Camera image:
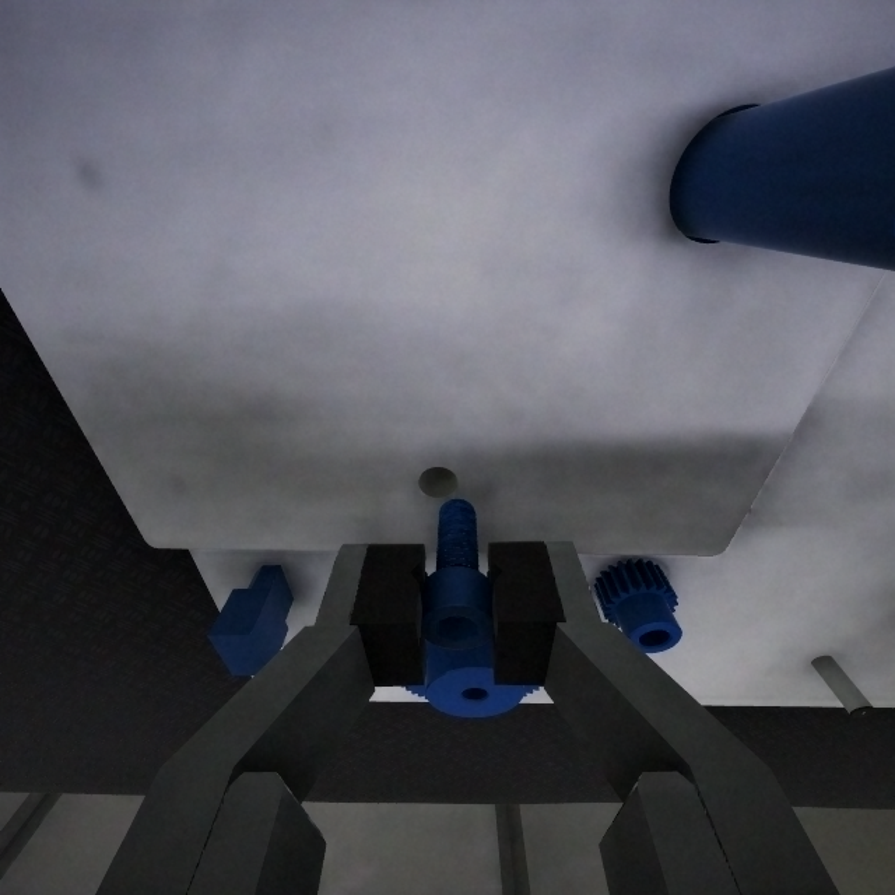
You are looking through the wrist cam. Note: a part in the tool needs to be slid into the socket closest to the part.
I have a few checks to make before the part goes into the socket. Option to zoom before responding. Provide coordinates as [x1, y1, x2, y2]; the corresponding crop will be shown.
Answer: [350, 470, 590, 710]
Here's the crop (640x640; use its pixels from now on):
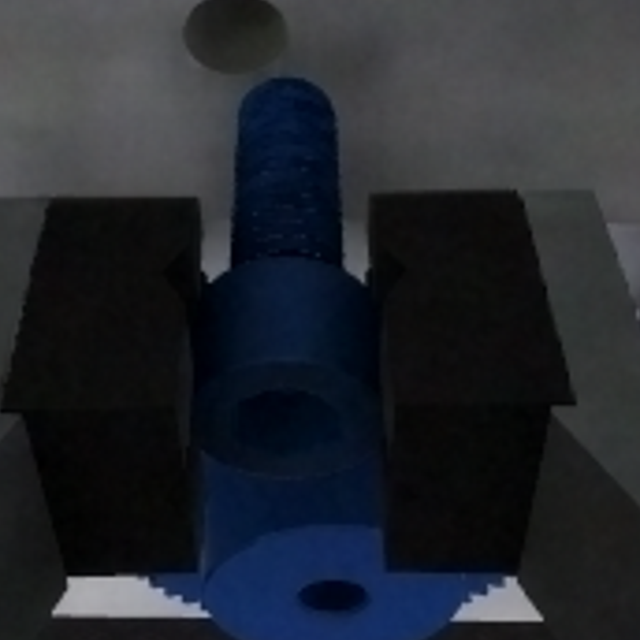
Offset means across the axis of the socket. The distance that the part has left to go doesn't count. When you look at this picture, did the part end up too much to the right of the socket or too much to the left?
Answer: right
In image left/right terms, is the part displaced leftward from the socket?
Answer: No
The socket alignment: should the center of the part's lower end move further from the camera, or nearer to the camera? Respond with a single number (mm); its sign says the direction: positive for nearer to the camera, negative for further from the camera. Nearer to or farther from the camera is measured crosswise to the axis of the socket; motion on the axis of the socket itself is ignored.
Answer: 3.4
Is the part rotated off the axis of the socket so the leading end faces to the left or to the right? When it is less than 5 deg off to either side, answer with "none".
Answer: none
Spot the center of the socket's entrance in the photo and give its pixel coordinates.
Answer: (235, 35)
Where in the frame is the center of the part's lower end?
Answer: (286, 114)
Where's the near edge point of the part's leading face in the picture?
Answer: (287, 76)
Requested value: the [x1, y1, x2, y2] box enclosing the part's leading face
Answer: [237, 76, 336, 150]
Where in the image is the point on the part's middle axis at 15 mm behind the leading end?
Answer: (286, 258)
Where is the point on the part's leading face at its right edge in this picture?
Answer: (336, 115)
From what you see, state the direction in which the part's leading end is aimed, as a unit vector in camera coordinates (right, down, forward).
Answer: [0.02, -0.55, 0.83]
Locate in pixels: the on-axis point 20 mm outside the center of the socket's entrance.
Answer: (228, 210)
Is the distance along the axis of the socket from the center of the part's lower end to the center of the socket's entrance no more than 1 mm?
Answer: no
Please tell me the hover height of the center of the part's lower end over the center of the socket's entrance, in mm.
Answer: 6.2
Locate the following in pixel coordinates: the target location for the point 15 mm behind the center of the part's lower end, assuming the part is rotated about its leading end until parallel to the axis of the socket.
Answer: (290, 257)
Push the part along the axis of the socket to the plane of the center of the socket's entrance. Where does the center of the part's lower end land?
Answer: (285, 66)
